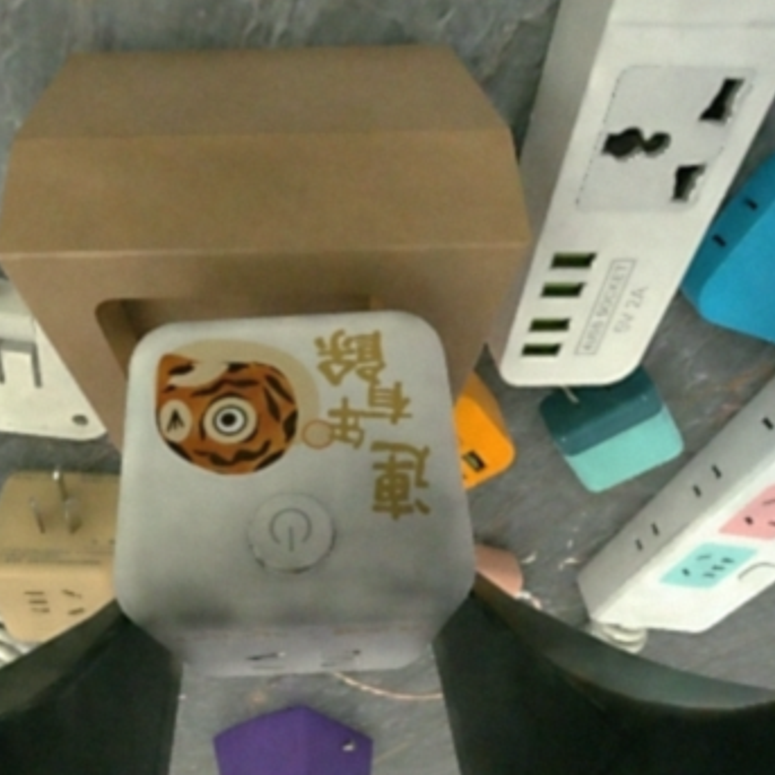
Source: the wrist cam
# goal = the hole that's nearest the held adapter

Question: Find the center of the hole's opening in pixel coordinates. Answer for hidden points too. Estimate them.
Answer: [249, 377]
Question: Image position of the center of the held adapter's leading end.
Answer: [291, 392]
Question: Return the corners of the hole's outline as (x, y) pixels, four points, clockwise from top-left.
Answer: [86, 299], [387, 292], [361, 430], [153, 435]
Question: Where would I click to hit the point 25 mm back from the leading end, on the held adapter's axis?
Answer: [295, 494]
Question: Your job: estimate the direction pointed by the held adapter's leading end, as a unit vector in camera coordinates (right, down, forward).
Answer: [-0.04, -0.92, 0.39]
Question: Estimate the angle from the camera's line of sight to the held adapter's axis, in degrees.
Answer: 57
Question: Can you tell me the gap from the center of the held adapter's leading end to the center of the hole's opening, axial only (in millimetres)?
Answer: 13.5
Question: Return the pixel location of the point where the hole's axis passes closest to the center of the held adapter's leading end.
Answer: [249, 424]
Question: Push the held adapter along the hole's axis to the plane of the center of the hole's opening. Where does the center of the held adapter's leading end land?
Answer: [289, 341]
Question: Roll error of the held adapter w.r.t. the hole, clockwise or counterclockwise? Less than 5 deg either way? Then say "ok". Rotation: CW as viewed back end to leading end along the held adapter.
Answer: ok
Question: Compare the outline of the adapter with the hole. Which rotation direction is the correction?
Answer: Clockwise
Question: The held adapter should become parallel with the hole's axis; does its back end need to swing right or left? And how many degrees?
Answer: 1 deg left
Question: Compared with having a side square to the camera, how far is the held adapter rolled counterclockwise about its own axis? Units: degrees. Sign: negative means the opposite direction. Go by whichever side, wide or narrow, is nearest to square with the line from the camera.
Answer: 2
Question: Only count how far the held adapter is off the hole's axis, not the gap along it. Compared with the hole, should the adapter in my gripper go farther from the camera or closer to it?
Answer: It should go farther from the camera.
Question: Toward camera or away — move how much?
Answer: 15.3 mm away from the camera.
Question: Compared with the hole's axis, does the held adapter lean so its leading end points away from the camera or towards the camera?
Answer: away
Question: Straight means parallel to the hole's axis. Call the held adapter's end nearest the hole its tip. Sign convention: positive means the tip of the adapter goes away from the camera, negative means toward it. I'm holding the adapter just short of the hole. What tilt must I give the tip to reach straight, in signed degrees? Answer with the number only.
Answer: -3
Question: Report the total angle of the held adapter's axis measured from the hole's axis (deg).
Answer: 3
